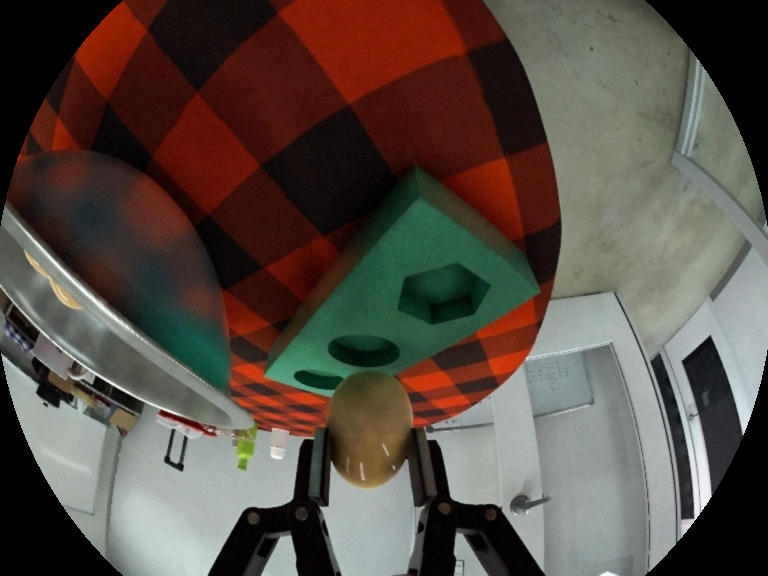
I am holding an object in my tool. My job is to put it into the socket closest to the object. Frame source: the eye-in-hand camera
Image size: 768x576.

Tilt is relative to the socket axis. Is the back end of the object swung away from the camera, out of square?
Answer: Yes

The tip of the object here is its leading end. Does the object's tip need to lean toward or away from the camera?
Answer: It needs to lean away from the camera.

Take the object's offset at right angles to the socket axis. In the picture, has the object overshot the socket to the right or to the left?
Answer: It has overshot to the right.

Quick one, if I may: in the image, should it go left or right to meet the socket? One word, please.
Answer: left

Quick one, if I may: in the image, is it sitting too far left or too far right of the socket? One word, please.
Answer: right
